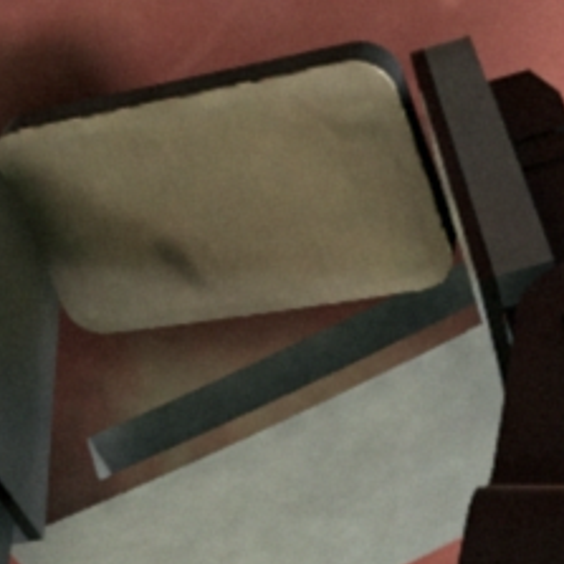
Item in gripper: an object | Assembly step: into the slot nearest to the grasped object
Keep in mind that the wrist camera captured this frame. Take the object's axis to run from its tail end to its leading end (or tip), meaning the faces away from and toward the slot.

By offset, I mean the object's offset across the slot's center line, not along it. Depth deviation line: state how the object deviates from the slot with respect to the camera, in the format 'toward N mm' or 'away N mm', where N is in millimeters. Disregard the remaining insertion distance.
away 7 mm

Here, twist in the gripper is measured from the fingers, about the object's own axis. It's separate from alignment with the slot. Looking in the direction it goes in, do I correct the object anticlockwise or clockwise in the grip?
anticlockwise

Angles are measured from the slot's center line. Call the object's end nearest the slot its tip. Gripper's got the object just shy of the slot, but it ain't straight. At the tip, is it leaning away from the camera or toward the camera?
Toward

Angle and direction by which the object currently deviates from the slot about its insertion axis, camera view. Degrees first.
29.4° clockwise

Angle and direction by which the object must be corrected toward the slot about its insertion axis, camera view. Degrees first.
29.4° counterclockwise
